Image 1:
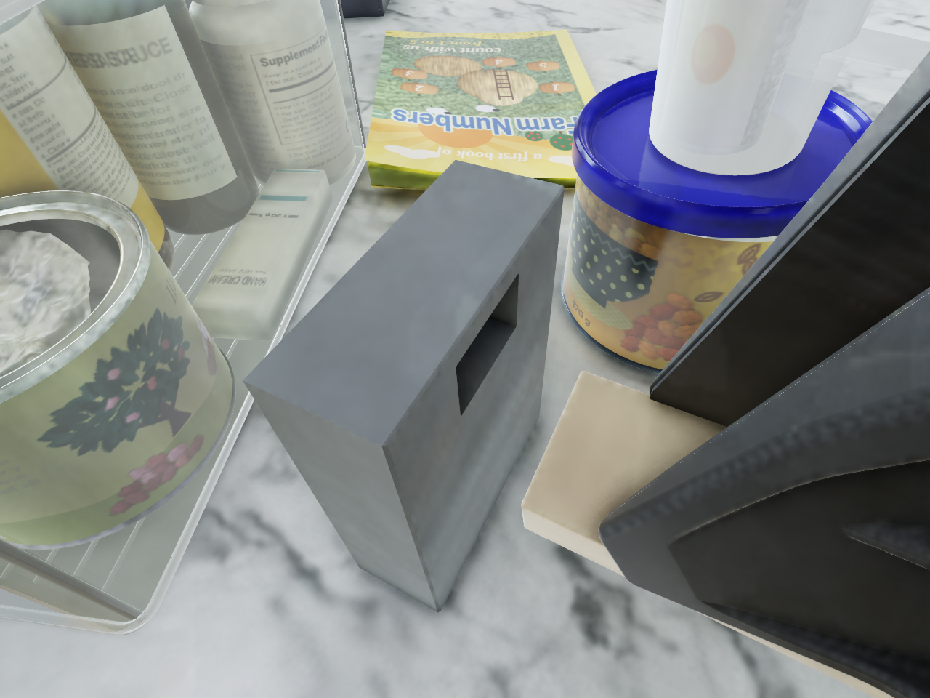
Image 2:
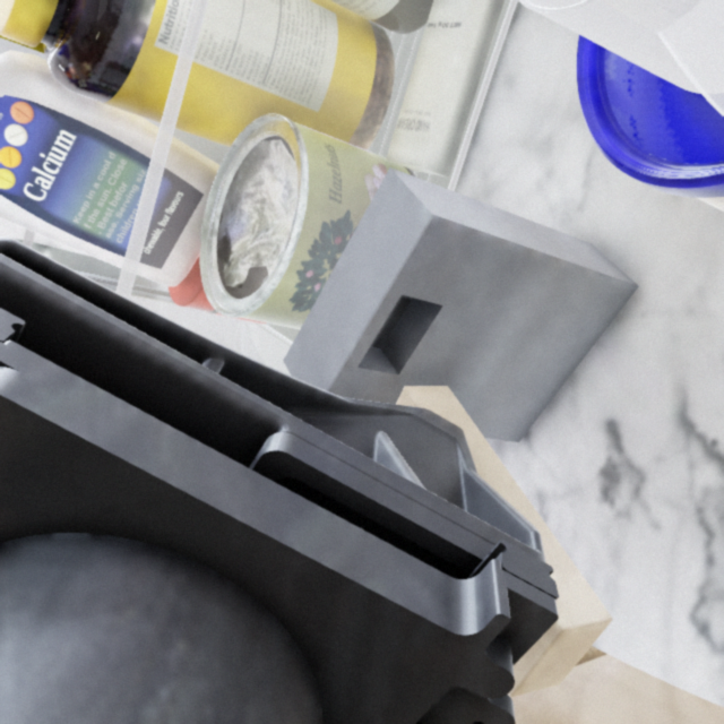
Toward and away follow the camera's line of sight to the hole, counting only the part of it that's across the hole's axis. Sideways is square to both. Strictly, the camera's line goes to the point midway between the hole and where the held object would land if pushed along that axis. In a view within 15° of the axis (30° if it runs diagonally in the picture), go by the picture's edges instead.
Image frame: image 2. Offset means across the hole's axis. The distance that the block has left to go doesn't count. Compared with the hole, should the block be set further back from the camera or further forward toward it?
Further forward
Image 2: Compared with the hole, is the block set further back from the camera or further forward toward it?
Further back
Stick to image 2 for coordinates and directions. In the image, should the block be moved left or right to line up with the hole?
Right
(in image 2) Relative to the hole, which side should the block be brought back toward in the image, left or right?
Right
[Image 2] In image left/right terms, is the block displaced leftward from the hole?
Yes
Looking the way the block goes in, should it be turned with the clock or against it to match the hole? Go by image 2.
With it
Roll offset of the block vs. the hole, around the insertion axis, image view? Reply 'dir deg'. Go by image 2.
ccw 10
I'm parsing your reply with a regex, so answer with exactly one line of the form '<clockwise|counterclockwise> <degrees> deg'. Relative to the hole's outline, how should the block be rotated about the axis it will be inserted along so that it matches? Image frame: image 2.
clockwise 10 deg
